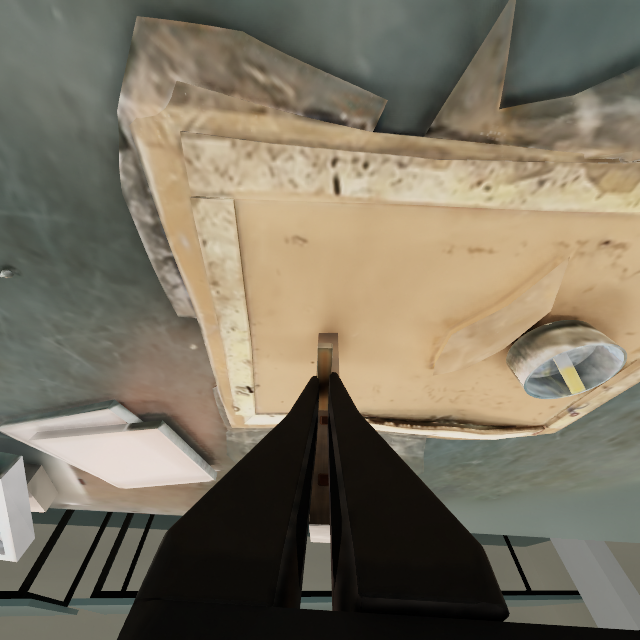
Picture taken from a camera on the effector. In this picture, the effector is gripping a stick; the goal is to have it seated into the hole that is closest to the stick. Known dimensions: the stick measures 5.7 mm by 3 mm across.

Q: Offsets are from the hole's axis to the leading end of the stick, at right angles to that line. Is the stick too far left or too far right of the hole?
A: left
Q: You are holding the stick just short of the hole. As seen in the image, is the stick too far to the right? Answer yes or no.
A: No
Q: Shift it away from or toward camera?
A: Toward
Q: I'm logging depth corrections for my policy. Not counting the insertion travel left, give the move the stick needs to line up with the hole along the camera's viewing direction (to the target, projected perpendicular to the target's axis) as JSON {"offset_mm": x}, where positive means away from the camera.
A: {"offset_mm": -4.7}
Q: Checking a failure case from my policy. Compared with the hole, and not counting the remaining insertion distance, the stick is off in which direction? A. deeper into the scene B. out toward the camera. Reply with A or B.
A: A
